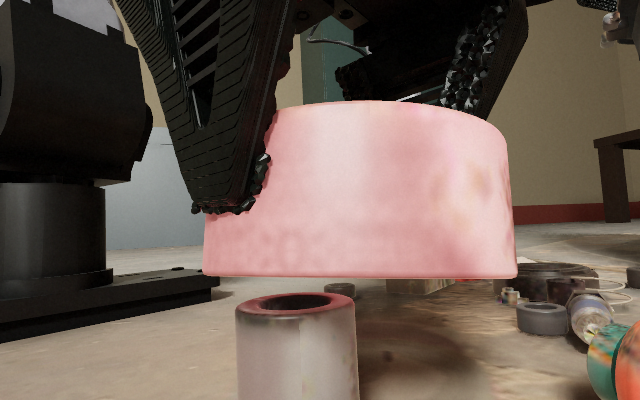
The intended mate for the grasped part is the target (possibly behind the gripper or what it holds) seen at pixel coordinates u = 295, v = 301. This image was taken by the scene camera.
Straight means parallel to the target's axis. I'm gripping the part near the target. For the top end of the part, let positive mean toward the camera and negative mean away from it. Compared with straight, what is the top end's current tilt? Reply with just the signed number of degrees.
-7
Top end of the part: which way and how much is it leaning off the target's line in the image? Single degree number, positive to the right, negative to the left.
3°
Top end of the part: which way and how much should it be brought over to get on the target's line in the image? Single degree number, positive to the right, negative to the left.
-3°
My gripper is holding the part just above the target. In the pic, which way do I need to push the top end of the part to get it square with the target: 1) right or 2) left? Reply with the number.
2
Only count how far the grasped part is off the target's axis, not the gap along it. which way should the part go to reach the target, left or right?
left
